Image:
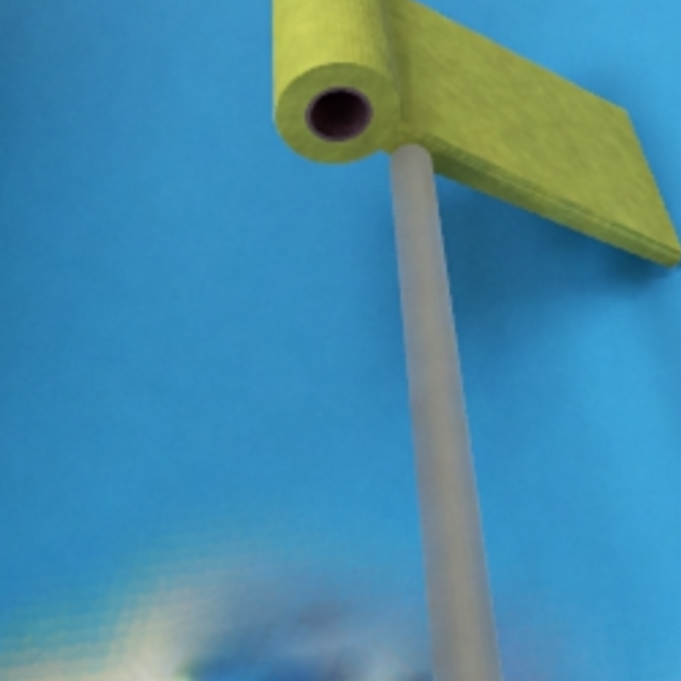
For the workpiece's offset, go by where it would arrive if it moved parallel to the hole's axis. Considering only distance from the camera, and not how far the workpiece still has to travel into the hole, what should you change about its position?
Move it closer to the camera
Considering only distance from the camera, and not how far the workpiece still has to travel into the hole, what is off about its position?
It is too far from the camera
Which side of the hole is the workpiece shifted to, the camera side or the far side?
The far side, 8.8 mm.
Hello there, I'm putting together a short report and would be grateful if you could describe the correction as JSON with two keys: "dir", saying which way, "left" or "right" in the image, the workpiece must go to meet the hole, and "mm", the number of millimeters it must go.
{"dir": "left", "mm": 9.1}
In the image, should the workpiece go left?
Yes
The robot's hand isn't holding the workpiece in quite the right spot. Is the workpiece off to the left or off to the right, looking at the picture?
It's off to the right.
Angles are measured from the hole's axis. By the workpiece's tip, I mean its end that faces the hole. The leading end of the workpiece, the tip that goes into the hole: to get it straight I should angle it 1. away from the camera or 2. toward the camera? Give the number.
2
